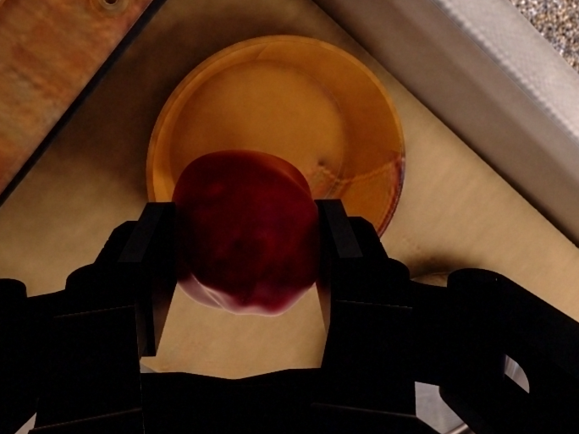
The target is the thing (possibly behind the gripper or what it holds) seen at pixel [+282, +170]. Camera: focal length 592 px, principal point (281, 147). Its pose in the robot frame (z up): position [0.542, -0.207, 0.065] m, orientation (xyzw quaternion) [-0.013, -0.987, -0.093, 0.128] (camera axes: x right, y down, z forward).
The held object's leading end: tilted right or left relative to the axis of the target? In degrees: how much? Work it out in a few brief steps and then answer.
Leading end at (240, 213)
30 mm back along its center line: (254, 255)
If it were straight, that would be at (264, 248)
The difference has a component of 9.3 px left
At about 4.0 px/mm, that's 9.3 / 4.0 = 2.3 mm
Its tail end leans asin(2.3 / 30) = 4° that way, so its leading end points right
Answer: Right, 4°
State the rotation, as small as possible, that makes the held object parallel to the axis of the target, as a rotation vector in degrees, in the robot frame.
[3, -4, 0]
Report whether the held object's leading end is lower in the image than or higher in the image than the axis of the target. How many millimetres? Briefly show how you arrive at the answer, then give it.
Leading end at (240, 213), target at (282, 170)
Gap along the axis ≈ 7.6 mm
Pushed straight in, it lands at (236, 206)
Its miss has a component of 32.5 px toward the bottom of the picture
Scale that way ≈ 3.16 px/mm
Offset = 32.5 / 3.16 = 10.3 mm
Answer: Lower, 10.3 mm
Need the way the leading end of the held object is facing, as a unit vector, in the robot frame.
[-0.08, -0.05, -1.00]
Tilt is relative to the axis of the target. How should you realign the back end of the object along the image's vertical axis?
Tilt it up
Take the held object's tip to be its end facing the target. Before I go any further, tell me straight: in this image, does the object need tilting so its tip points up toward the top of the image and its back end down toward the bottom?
No
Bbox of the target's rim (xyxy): [154, 42, 399, 288]
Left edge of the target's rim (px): (152, 178)
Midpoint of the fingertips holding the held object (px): (245, 243)
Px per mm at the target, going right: 3.1
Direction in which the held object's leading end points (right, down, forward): [-0.18, -0.24, 0.96]
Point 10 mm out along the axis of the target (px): (291, 178)
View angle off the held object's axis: 21°
